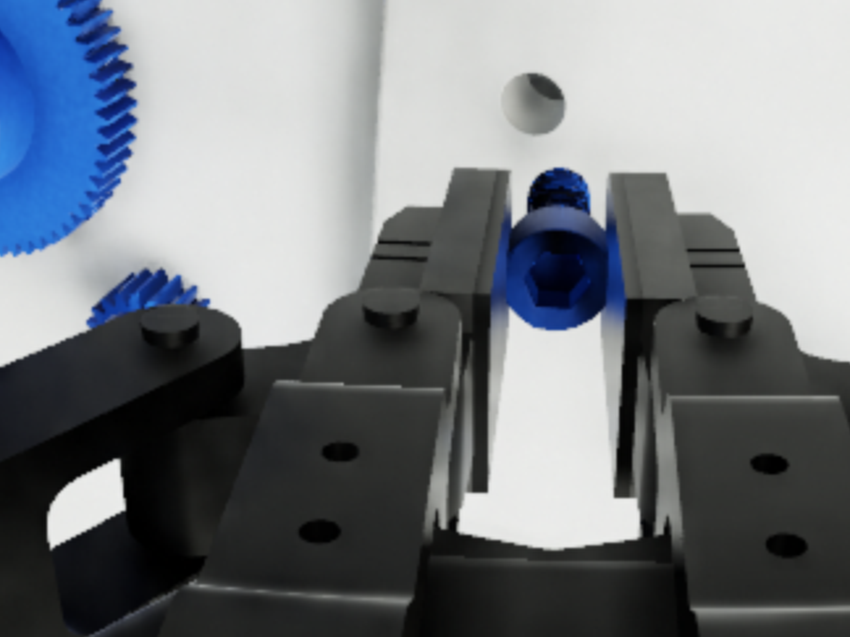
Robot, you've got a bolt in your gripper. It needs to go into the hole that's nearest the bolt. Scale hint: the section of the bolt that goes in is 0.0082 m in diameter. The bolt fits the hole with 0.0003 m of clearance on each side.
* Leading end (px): [559, 195]
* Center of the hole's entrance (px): [532, 104]
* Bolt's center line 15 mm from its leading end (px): [557, 238]
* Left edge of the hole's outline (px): [500, 100]
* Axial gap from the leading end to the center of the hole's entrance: 9 mm
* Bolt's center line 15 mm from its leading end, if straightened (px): [530, 245]
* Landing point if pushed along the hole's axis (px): [573, 170]
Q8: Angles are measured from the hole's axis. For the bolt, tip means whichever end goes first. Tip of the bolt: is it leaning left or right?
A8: Left.
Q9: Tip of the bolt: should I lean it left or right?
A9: Right.
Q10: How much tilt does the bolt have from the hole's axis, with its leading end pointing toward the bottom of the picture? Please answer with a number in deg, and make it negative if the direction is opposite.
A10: 5
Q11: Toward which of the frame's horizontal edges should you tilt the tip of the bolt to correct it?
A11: Toward the top edge
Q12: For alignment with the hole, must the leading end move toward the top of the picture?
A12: Yes
